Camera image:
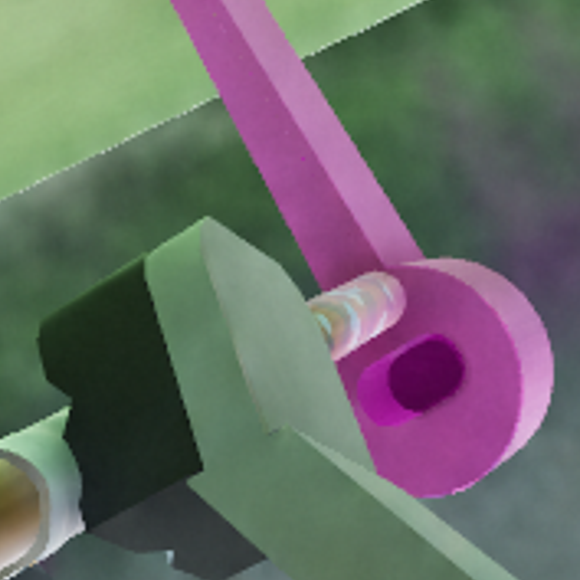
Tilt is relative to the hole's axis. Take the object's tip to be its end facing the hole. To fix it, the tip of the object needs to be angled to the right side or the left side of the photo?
It needs to be angled to the right side.
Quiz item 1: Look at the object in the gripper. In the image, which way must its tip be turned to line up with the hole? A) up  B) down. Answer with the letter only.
B
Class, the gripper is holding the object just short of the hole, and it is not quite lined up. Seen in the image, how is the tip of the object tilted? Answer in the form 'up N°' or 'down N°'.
up 3°
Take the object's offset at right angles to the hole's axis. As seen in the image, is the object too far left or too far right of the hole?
Too far left
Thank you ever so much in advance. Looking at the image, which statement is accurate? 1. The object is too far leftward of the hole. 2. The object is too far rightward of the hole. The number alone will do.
1
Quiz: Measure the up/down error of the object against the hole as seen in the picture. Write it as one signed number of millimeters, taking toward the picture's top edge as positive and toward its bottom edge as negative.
+8.2 mm
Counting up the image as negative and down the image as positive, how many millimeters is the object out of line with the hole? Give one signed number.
-8.2 mm
